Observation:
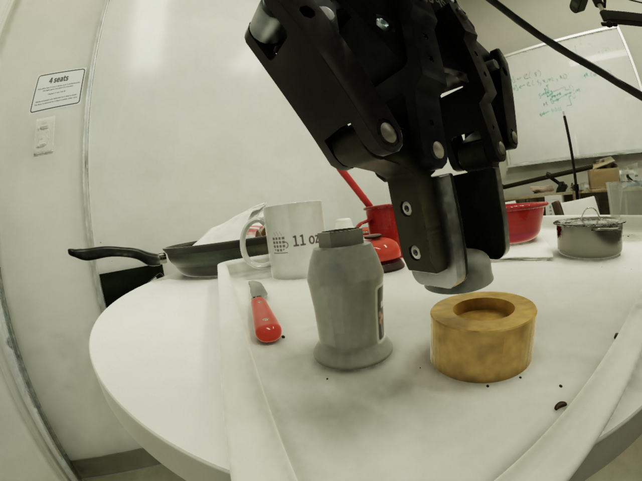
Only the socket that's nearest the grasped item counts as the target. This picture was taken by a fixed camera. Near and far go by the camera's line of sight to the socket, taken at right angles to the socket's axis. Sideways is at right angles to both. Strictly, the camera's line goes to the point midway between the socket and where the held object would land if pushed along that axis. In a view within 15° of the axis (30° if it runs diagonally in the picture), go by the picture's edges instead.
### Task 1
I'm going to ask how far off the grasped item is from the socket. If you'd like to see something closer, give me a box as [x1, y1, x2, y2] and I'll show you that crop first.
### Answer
[350, 230, 560, 440]
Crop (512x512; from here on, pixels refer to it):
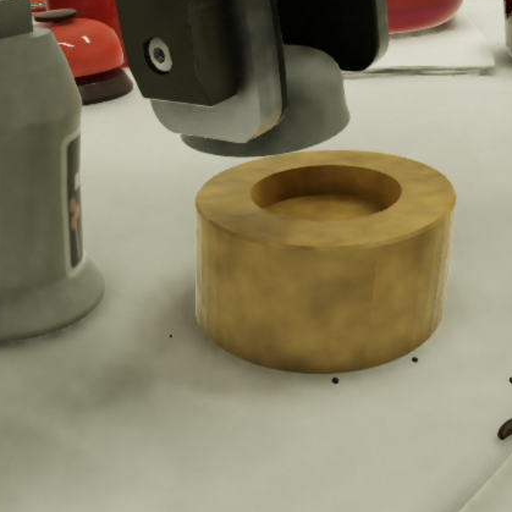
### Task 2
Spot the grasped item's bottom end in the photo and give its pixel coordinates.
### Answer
(264,122)
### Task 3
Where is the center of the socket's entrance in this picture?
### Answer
(326,190)
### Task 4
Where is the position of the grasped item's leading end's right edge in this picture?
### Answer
(350,114)
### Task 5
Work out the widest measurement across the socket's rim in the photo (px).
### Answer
152 px
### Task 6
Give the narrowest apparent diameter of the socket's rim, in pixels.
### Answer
56 px
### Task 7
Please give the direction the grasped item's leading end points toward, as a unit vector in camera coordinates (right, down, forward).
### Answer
[0.21, 0.97, 0.13]
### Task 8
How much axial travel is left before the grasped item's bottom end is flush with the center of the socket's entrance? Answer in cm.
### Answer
1.87 cm
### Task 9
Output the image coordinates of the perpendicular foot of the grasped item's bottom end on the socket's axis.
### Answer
(326,96)
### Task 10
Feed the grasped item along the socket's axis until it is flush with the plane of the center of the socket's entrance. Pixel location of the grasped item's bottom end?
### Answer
(265,224)
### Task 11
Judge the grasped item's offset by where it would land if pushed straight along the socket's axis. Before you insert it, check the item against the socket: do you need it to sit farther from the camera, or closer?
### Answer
Farther
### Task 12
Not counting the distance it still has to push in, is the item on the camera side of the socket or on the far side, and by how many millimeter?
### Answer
On the camera side, 16.6 mm.
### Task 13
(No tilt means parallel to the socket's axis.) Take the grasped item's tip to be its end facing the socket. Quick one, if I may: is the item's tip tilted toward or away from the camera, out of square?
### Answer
Away
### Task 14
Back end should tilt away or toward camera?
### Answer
away
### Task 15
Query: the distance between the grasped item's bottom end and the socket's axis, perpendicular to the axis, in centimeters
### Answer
2.02 cm
